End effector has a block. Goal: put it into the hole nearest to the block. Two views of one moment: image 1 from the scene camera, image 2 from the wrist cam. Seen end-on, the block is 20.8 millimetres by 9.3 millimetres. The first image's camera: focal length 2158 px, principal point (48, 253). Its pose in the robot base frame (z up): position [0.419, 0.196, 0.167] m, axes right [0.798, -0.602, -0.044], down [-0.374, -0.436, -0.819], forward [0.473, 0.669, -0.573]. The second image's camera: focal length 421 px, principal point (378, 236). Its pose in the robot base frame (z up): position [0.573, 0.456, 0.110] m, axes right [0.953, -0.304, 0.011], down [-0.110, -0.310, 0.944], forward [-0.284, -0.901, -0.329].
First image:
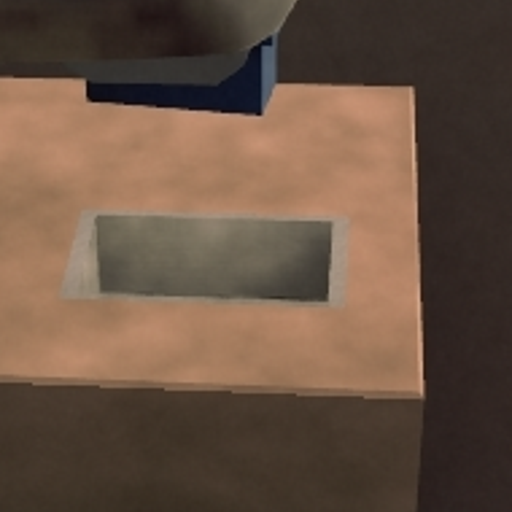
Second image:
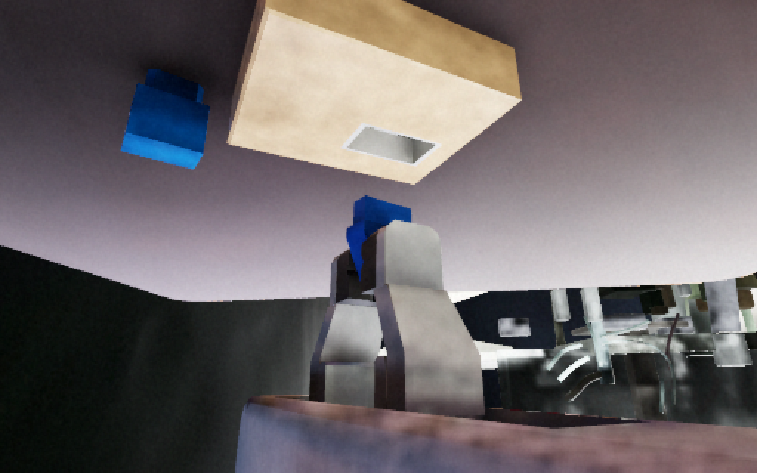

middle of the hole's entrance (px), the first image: (207, 256)
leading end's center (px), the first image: (181, 92)
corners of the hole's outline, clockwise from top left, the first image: (91, 214), (332, 221), (330, 302), (77, 293)
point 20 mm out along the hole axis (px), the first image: (206, 93)
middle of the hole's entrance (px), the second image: (391, 146)
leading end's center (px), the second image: (383, 205)
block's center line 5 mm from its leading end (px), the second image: (383, 220)
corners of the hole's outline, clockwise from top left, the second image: (364, 125), (436, 144), (413, 164), (346, 148)
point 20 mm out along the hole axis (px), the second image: (392, 201)
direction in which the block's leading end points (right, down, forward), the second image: [0.01, -0.94, 0.34]
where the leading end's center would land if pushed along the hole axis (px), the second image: (382, 147)
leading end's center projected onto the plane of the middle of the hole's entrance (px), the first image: (183, 265)
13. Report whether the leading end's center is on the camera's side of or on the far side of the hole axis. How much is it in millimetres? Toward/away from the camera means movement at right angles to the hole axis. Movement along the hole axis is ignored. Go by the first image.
1.7 mm to the camera's side
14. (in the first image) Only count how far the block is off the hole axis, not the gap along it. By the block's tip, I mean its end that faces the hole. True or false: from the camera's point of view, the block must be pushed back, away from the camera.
True
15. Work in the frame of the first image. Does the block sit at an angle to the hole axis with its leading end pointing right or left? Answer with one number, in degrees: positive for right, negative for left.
1
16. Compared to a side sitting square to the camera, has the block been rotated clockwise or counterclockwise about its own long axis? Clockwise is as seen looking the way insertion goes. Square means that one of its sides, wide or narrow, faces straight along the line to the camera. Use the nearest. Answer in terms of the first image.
clockwise
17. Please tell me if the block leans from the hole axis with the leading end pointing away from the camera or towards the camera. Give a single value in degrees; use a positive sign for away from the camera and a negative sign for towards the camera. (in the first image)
0
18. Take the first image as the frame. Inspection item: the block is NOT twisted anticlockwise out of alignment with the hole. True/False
True
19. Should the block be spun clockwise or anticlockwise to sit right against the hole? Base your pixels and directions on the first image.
anticlockwise
